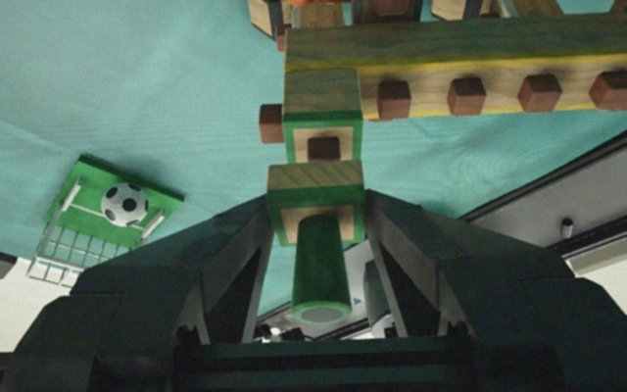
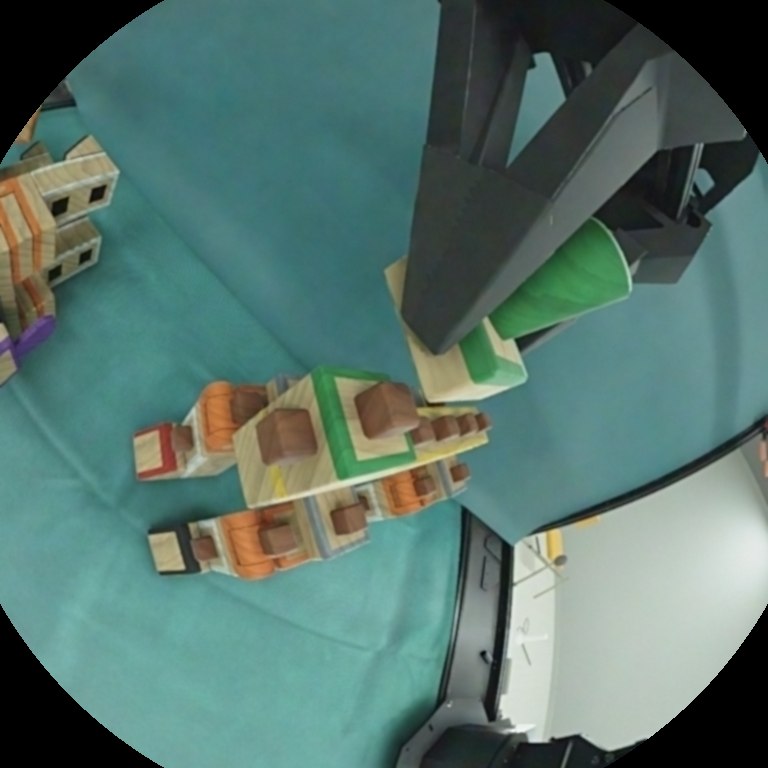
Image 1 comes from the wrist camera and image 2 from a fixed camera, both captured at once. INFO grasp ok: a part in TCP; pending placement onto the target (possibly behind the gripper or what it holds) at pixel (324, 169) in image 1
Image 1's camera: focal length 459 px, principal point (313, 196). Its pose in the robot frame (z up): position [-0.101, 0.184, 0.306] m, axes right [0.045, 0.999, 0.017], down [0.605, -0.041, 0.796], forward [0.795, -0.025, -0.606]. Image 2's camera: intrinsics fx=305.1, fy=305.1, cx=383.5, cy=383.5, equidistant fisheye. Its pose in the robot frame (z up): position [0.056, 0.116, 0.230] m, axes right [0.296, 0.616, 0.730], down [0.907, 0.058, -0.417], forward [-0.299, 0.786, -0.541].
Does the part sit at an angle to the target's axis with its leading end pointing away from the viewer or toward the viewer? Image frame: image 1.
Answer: toward

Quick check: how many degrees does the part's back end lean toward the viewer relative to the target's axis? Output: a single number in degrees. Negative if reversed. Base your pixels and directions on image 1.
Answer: -4

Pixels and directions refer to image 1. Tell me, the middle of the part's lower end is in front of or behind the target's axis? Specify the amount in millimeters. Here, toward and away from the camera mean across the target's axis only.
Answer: 9.3 mm in front

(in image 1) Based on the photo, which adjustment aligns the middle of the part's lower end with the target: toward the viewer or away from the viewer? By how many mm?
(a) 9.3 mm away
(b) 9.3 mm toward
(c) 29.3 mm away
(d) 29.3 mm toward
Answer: a

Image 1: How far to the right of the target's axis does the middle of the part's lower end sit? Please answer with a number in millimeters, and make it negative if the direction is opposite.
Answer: -2.8

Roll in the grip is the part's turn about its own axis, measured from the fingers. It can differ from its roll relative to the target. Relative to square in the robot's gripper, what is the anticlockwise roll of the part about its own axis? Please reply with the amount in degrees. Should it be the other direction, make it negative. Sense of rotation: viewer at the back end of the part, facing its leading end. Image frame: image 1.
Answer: +2
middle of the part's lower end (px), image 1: (317, 186)
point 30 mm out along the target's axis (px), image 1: (327, 233)
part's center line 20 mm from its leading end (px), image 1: (319, 236)
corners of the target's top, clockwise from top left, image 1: (307, 159), (340, 157), (340, 178), (309, 180)
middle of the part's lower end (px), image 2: (435, 341)
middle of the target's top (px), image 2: (403, 401)
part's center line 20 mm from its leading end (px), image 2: (507, 305)
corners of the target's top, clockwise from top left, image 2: (382, 379), (409, 382), (423, 422), (397, 425)
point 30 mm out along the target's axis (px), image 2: (503, 350)
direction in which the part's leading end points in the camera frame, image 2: [-0.75, 0.35, 0.56]
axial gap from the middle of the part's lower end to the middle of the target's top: 16.1 mm
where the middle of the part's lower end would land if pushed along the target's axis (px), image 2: (387, 370)
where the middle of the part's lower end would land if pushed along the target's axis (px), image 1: (316, 153)
